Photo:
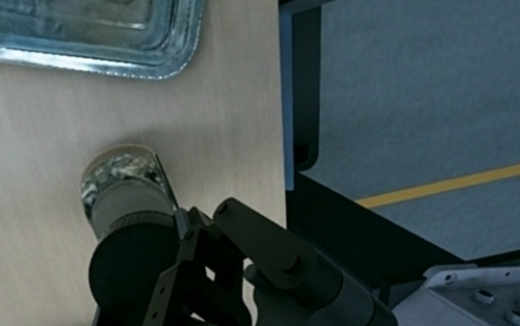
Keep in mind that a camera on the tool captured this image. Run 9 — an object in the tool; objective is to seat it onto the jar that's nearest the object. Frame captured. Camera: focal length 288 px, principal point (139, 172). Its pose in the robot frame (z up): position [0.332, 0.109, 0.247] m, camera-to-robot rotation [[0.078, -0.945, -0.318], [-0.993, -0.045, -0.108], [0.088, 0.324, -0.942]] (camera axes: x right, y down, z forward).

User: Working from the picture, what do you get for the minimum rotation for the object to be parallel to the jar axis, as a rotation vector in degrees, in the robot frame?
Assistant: [9, -7, 0]
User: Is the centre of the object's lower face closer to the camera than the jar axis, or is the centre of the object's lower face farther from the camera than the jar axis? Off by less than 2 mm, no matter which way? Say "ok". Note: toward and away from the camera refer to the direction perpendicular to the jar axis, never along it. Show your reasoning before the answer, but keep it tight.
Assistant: Leading end at (148, 261), jar at (134, 228)
Gap along the axis ≈ 35.5 mm
Pushed straight on, it lands at (142, 230)
Its miss has a component of 3.7 px farther from the camera
Scale that way ≈ 1.25 px/mm
Offset = 3.7 / 1.25 = 3.0 mm
Answer: Farther
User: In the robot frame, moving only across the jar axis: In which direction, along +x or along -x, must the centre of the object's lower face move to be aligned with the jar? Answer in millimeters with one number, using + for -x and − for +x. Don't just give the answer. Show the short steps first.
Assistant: Move right ≈ -5.8 mm, along [0.22, -0.98, 0.00]
Move farther from the camera ≈ -3.0 mm, along [-0.98, -0.22, 0.00]
x: -5.8 × 0.22 + -3.0 × -0.98 = 1.7 mm
Answer: -1.7
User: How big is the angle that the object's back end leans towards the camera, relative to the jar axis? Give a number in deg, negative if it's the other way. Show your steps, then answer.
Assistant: If it were straight, the object would be seen about 37° from end-on
It's seen about 28° from end-on
Its back end leans 37 - 28 = 9° closer to the camera, so its leading end points farther from the camera
Answer: 9
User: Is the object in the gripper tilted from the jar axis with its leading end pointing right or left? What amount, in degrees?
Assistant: Right, 8°
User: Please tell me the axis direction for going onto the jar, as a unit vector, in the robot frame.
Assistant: [0.00, 0.00, -1.00]
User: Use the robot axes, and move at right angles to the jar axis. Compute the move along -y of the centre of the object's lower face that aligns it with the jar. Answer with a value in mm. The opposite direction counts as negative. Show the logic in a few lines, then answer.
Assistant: Move right ≈ -5.8 mm, along [0.22, -0.98, 0.00]
Move farther from the camera ≈ -3.0 mm, along [-0.98, -0.22, 0.00]
y: -5.8 × -0.98 + -3.0 × -0.22 = 6.3 mm
Answer: -6.3
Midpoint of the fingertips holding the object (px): (152, 264)
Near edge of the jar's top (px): (127, 192)
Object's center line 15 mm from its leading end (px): (147, 274)
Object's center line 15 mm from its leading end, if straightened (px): (151, 278)
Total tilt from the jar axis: 12°
